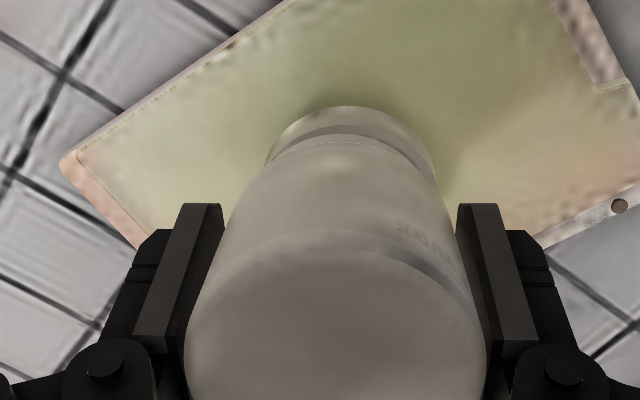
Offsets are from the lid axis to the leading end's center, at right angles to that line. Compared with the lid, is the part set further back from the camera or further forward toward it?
Further forward

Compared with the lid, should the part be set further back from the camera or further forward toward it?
Further back

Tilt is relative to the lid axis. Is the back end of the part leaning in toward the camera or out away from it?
toward

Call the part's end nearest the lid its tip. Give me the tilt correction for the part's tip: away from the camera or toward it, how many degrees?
Toward the camera, 5°

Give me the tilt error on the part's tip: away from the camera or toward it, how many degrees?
Away from the camera, 5°

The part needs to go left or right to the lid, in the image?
Right
